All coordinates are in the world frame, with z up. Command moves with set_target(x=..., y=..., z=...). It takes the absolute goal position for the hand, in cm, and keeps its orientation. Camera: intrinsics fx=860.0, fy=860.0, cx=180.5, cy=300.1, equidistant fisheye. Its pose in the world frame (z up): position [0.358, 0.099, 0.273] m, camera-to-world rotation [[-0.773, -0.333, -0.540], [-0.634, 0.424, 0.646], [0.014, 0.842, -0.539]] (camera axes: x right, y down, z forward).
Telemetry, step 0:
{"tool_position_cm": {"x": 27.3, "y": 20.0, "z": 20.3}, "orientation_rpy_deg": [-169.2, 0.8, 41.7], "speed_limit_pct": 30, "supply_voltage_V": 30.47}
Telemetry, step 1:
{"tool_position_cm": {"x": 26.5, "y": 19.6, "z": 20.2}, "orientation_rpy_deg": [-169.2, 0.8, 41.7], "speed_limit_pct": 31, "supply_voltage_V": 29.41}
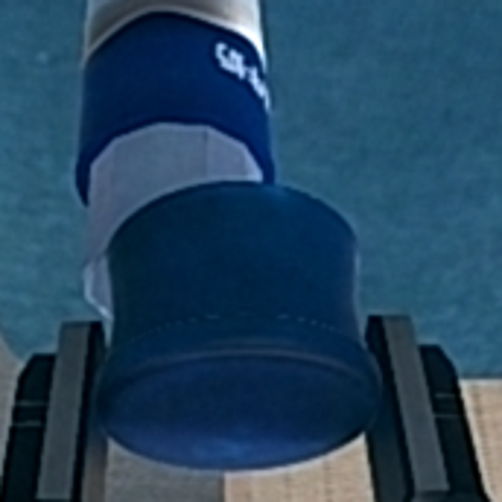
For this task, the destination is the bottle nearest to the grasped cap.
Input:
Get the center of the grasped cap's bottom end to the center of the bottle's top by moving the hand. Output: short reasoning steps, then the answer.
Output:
Now at {"x": 26.5, "y": 19.6, "z": 20.2}
Move by {"x": -0.5, "y": 2.3, "z": -0.9}
x: 26.5 - 0.5 = 26.0
y: 19.6 + 2.3 = 21.9
z: 20.2 - 0.9 = 19.3
=> set_target(x=26.0, y=21.9, z=19.3)
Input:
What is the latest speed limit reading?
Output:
31%
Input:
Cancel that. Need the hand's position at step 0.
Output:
{"x": 27.3, "y": 20.0, "z": 20.3}
